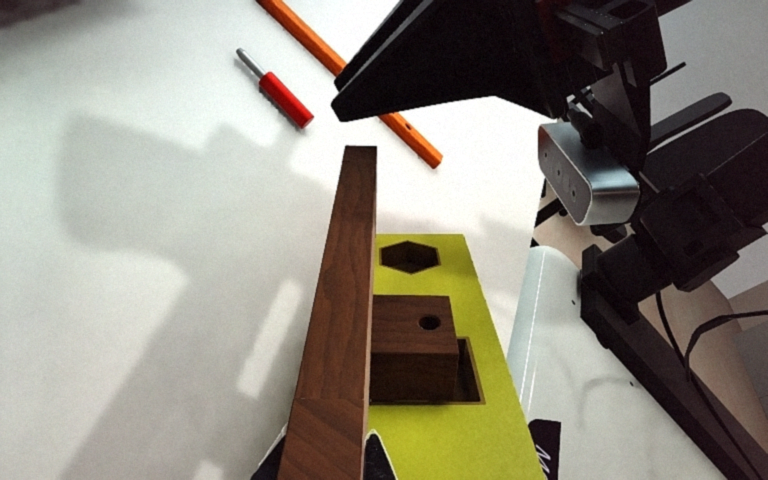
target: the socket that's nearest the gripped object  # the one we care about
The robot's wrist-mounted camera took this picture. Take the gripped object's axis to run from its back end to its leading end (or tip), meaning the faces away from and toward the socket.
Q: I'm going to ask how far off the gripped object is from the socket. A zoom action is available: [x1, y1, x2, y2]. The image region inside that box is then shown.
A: [280, 140, 590, 450]
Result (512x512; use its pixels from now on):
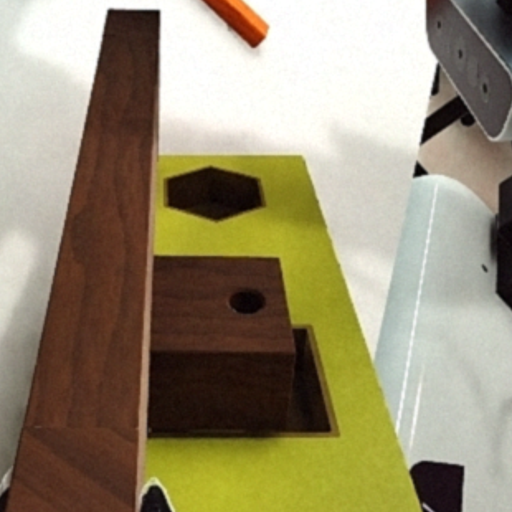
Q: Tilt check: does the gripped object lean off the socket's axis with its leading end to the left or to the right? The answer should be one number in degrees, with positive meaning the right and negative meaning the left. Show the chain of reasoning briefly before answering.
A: Leading end at (200, 375)
50 mm back along its center line: (210, 165)
If it were straight, that would be at (206, 157)
The difference has a component of 4.3 px to the right
At about 5.77 px/mm, that's 4.3 / 5.77 = 0.7 mm
Its back end leans asin(0.7 / 50) = 1° that way, so its leading end points to the left
Final answer: -1
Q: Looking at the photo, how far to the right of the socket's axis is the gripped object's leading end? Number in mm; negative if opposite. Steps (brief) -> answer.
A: Leading end at (200, 375), socket at (234, 376)
Gap along the axis ≈ 3.0 mm
Pushed straight in, it lands at (199, 386)
Its miss has a component of 33.9 px to the left
Scale that way ≈ 4.84 px/mm
Offset = 33.9 / 4.84 = 7.0 mm
Final answer: -7.0
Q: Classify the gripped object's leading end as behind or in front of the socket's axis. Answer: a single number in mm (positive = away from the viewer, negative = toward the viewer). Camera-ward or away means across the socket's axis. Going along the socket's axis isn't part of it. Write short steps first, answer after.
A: Leading end at (200, 375), socket at (234, 376)
Gap along the axis ≈ 3.0 mm
Pushed straight in, it lands at (199, 386)
Its miss has a component of 12.5 px toward the viewer
Scale that way ≈ 3.38 px/mm
Offset = 12.5 / 3.38 = 3.7 mm
Final answer: -3.7
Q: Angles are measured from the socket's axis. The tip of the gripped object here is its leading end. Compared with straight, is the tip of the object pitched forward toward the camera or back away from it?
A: The tip is pitched back away from the camera.
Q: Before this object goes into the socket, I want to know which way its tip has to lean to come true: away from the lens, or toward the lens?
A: Toward the lens
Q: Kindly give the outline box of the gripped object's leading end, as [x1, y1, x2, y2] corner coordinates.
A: [117, 327, 286, 431]
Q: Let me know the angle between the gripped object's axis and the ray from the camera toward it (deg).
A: 45
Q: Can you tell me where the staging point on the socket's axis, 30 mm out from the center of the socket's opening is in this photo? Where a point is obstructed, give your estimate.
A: (240, 256)
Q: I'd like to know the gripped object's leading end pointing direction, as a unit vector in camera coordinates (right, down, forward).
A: [-0.02, 0.86, 0.52]
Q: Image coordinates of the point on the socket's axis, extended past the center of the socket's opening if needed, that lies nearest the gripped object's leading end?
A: (234, 365)
